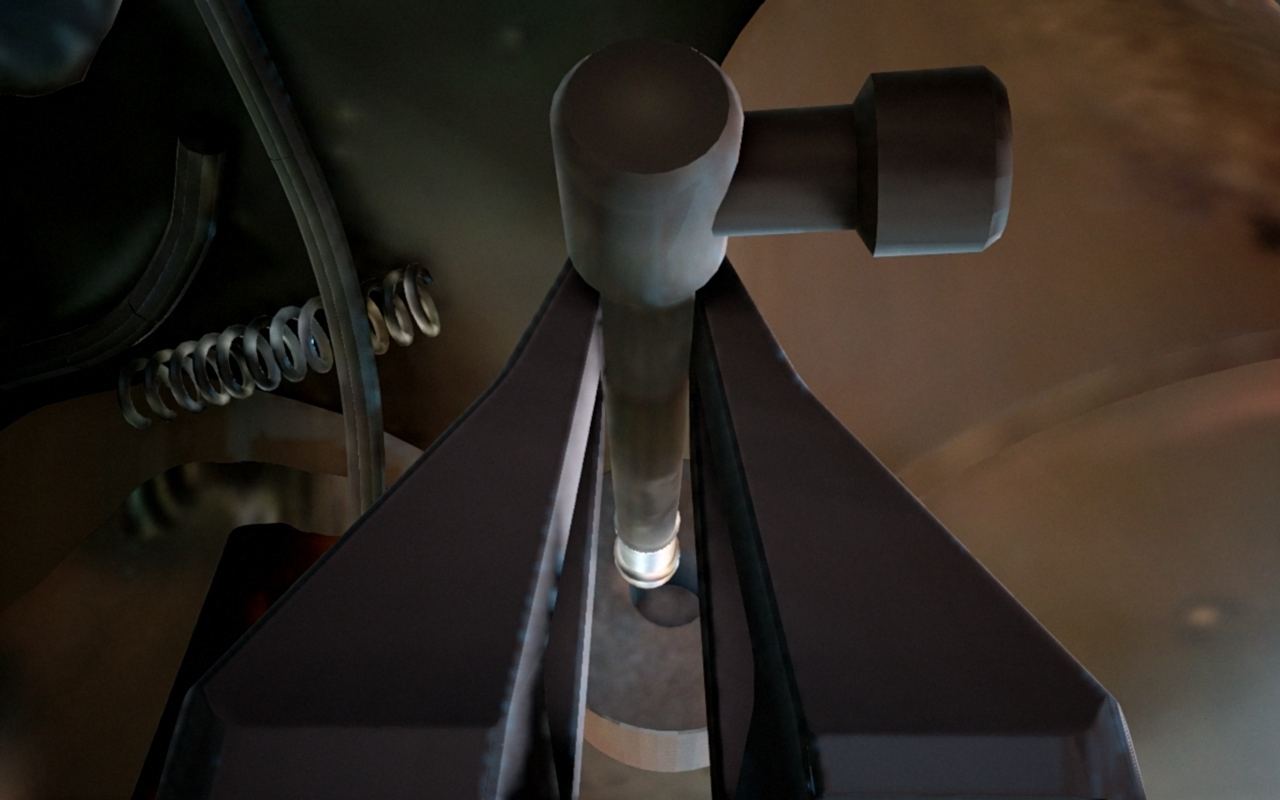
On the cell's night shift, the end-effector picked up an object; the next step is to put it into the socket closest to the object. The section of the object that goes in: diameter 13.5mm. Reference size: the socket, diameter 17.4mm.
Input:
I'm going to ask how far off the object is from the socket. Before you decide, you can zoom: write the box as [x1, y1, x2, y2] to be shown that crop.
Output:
[520, 410, 800, 690]
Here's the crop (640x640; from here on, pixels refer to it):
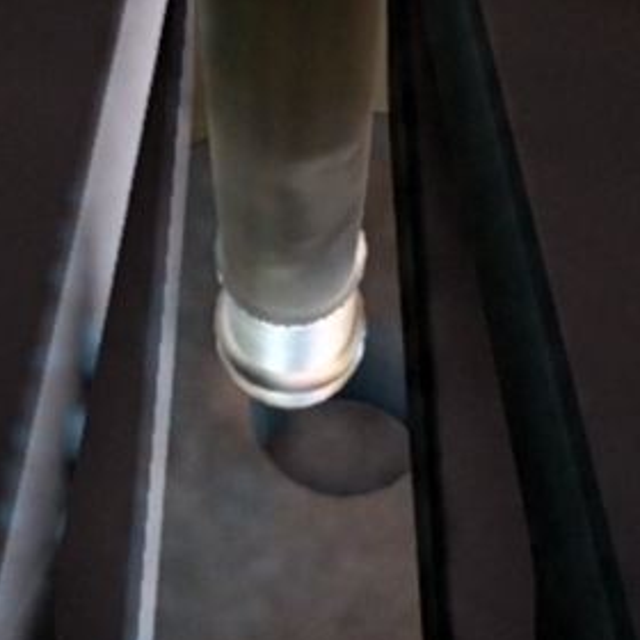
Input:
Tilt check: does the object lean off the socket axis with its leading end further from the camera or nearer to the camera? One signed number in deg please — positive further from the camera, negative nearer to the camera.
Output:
6
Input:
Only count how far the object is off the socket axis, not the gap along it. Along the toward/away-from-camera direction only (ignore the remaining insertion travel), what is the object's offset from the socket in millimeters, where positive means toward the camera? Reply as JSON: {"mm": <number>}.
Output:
{"mm": -6}
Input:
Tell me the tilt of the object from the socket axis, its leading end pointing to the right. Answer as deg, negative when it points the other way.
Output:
-1
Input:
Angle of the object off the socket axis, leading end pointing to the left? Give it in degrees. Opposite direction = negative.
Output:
1
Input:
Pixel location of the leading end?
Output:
[290, 341]
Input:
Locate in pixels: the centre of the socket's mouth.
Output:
[343, 404]
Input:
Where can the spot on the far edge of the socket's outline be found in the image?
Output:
[343, 314]
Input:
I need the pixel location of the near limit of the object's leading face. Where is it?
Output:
[289, 410]
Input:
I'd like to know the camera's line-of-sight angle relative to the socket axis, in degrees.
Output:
18°
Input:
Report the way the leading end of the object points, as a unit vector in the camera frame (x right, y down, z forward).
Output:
[0.01, 0.37, 0.93]
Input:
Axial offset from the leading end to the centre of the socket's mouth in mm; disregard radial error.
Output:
1 mm
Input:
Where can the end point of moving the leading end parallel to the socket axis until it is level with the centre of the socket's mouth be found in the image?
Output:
[290, 345]
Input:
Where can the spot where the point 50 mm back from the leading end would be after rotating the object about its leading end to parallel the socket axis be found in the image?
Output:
[284, 117]
